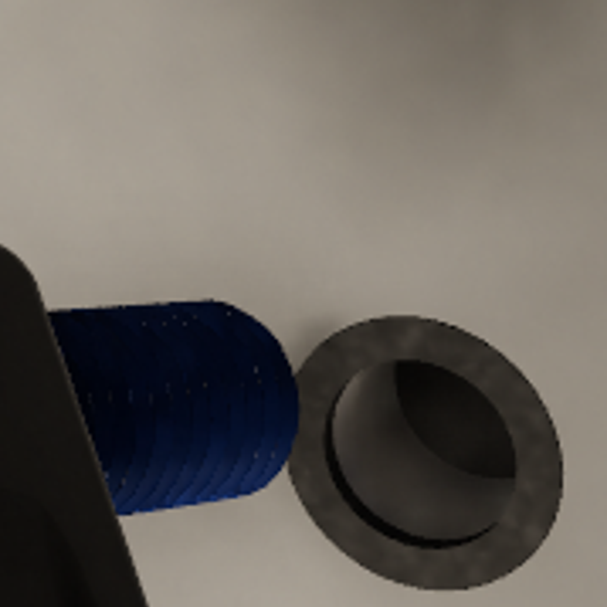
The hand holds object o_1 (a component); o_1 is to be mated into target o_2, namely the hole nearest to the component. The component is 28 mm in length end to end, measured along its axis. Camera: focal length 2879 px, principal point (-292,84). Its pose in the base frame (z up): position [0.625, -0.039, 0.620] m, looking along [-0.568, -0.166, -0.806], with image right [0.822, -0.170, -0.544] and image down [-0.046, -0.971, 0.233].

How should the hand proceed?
Tilt the component's back end 11° right and 13° down in the image, pivoting on its leading end. Move the component 4.5 mm right and 6.0 mm down in the image. Then guide it straight in.
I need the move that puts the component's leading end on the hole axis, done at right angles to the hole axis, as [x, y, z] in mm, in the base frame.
[3.1, -6.8, 0.0]
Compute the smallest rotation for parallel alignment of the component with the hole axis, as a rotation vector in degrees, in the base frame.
[15, 8, 0]
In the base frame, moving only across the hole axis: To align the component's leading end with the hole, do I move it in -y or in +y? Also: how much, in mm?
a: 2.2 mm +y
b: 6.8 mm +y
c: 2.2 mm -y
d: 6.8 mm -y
d
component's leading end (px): (213,399)
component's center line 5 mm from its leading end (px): (144,407)
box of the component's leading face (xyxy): [130, 299, 301, 500]
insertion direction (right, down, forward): [0.54, -0.23, 0.81]
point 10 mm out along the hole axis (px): (334,536)
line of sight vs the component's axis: 33°
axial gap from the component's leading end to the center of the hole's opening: 12.9 mm
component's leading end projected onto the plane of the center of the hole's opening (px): (330,306)
